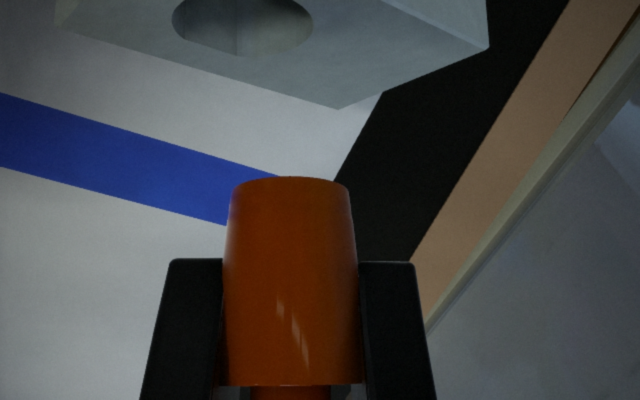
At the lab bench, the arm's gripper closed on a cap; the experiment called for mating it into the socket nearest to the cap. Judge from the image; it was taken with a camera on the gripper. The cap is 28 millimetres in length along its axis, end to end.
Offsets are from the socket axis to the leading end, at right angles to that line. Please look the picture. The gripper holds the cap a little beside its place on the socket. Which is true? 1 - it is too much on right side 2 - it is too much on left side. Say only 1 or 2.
1

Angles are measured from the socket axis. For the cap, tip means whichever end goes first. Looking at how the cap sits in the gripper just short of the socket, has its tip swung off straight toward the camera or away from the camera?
Its tip has swung 4° away from the camera.
